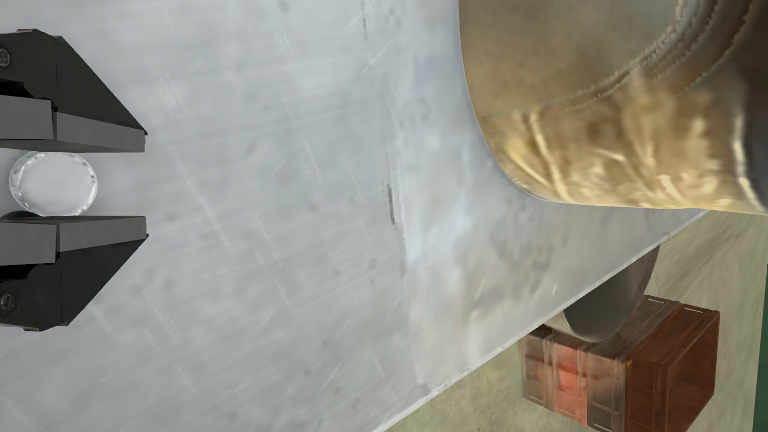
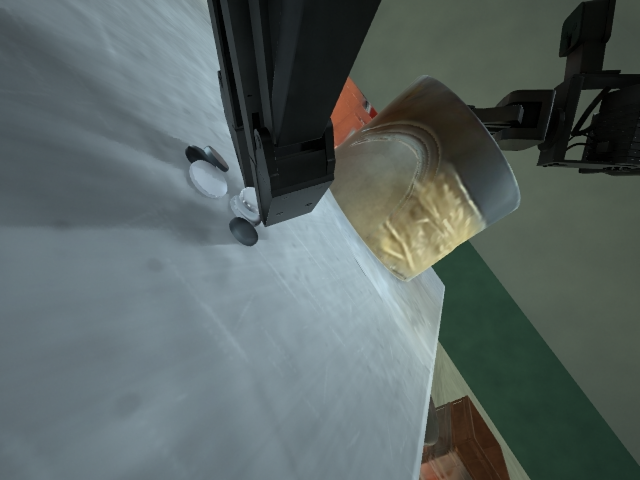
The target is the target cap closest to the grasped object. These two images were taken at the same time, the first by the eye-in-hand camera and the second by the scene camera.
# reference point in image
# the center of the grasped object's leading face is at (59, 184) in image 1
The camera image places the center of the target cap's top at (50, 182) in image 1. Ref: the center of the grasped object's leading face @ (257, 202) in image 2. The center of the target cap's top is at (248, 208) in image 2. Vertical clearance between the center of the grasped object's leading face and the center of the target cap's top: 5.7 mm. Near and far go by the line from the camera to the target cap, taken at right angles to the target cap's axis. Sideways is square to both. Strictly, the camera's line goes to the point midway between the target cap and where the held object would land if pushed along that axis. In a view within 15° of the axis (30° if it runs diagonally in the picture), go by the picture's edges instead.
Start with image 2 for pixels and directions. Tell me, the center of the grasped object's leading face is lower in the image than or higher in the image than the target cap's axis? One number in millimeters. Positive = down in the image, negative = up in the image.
0.5

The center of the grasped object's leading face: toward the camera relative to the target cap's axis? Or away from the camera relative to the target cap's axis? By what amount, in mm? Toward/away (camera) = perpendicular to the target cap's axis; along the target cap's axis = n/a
Away, 0.7 mm

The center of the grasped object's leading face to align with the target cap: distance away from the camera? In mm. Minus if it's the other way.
-0.7

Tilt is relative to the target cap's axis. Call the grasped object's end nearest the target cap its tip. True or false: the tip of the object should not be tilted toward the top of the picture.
False

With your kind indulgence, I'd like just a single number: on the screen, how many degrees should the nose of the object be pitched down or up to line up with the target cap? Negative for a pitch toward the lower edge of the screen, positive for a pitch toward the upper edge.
+15°

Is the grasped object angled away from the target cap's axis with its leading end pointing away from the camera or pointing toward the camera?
Away

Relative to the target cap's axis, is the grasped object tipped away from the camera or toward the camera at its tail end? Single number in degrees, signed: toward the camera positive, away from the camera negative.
10

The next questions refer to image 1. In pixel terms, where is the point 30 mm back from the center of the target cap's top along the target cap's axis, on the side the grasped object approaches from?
(81, 195)

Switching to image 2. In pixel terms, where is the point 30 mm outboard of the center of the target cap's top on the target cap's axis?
(290, 172)

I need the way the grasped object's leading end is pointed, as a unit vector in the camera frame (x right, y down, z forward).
[-0.54, 0.65, 0.54]

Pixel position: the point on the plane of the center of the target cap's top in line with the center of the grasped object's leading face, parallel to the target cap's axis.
(249, 209)

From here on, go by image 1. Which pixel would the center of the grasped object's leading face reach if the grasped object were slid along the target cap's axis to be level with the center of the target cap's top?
(53, 182)

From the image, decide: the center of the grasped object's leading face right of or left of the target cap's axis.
Right

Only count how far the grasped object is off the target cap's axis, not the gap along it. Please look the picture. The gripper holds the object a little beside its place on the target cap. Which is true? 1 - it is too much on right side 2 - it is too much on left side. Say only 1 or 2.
1
